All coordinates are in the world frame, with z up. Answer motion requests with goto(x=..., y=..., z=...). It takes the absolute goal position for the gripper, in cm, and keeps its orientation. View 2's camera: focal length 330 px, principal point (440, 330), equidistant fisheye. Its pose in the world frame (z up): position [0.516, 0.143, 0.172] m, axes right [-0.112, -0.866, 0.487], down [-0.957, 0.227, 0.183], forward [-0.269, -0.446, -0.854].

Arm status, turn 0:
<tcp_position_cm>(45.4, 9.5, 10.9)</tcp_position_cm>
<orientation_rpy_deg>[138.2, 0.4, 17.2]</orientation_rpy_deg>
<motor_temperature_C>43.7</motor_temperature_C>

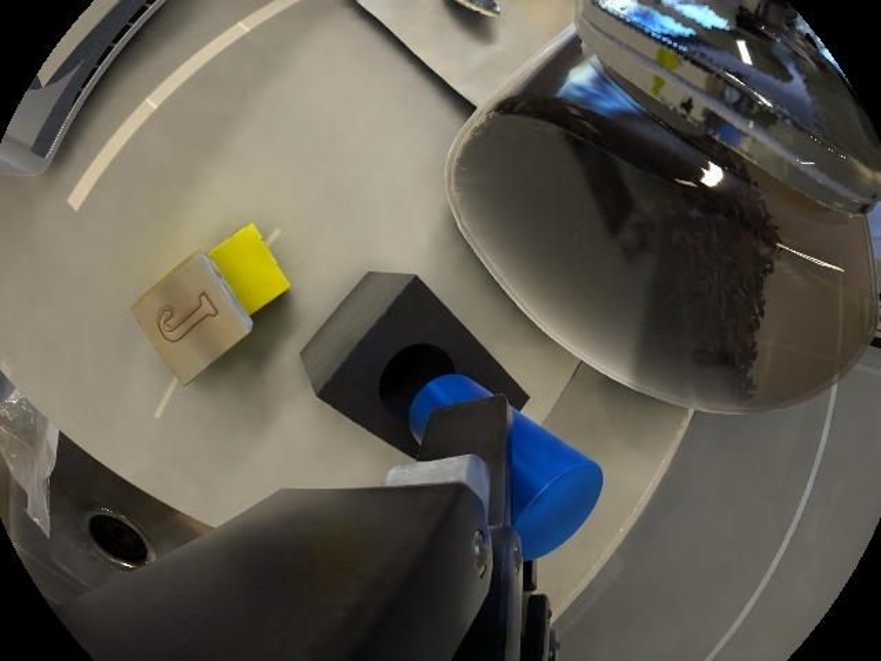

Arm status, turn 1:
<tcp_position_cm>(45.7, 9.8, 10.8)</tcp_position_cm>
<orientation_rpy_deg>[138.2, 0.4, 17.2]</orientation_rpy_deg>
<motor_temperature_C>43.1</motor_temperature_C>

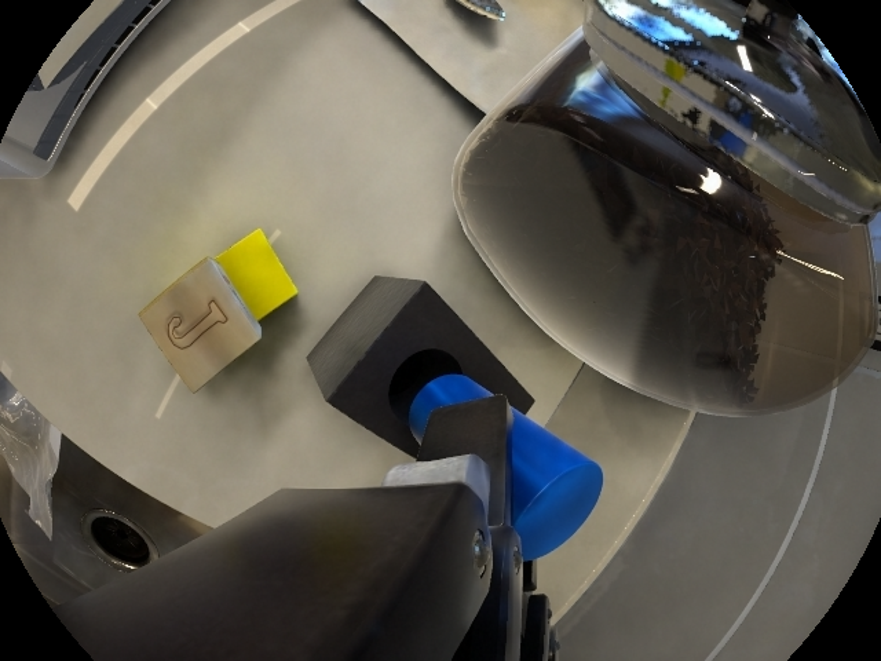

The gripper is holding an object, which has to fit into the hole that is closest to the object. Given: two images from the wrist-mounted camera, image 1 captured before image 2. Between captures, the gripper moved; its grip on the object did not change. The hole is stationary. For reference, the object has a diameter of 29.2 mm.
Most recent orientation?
[138.2, 0.4, 17.2]
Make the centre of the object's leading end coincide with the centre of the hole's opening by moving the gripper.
goto(x=46.4, y=10.0, z=10.0)
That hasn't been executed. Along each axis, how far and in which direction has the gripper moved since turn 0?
(0.3, 0.3, -0.1)
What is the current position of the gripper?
(45.7, 9.8, 10.8)
